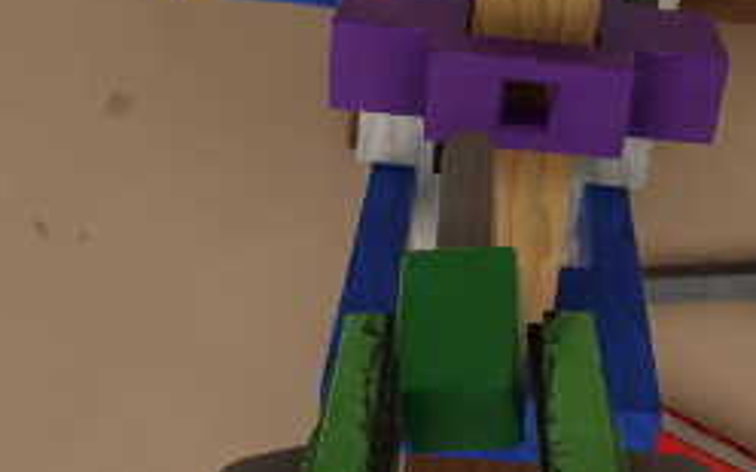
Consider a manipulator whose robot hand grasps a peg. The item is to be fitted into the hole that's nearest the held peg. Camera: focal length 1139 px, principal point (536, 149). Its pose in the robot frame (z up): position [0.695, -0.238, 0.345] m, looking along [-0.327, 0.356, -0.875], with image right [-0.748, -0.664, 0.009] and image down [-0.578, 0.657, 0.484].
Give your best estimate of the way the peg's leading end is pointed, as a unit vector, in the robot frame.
[0.17, -0.19, -0.97]
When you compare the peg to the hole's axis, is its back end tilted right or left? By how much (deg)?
right, 1°
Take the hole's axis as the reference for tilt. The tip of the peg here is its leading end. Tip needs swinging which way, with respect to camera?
Away from the camera.
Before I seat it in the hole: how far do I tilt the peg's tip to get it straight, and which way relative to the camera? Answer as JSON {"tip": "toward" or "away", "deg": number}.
{"tip": "away", "deg": 15}
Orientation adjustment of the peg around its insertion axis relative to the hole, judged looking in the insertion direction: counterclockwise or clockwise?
clockwise
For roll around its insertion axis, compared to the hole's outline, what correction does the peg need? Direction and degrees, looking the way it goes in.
Clockwise 10°
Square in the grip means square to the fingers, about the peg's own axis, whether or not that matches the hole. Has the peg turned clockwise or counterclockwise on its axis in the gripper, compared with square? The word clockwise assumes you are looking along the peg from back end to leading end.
counterclockwise
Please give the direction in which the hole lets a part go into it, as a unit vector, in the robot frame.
[0.00, 0.00, -1.00]
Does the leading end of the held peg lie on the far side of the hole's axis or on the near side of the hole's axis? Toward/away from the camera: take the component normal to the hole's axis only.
near side
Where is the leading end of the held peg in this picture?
(471, 142)
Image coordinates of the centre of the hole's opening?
(527, 106)
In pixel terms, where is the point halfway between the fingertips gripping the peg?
(466, 369)
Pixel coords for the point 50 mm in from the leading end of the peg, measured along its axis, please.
(459, 410)
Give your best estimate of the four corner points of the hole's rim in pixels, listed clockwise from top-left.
(504, 80), (557, 85), (551, 132), (498, 127)
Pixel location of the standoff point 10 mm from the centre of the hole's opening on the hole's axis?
(528, 133)
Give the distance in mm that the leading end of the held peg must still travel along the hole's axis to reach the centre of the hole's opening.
18.8 mm
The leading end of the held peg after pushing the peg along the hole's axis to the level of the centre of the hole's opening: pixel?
(475, 90)
